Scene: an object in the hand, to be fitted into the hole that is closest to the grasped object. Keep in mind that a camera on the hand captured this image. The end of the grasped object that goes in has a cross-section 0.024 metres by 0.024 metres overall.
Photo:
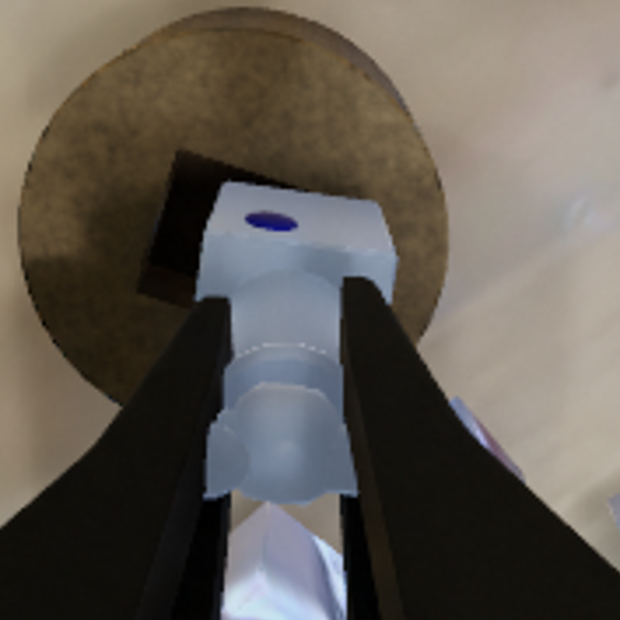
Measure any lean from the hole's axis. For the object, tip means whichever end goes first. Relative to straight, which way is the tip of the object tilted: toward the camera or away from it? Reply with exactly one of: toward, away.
away
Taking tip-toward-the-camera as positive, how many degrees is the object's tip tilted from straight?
-3 degrees
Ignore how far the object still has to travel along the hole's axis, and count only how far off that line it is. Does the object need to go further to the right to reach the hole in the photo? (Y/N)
N
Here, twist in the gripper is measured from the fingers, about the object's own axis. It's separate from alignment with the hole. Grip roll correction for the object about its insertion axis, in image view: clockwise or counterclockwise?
counterclockwise
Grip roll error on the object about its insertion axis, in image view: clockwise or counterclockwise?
clockwise
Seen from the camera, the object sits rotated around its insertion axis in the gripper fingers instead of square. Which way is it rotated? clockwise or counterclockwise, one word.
clockwise
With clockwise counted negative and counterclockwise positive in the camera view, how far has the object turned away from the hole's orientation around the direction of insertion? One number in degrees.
+10°
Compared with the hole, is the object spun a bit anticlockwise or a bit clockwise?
anticlockwise
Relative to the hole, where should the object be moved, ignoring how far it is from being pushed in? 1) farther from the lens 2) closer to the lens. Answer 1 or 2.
2
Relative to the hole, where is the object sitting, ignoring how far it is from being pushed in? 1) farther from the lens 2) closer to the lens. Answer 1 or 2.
1
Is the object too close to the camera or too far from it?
Too far
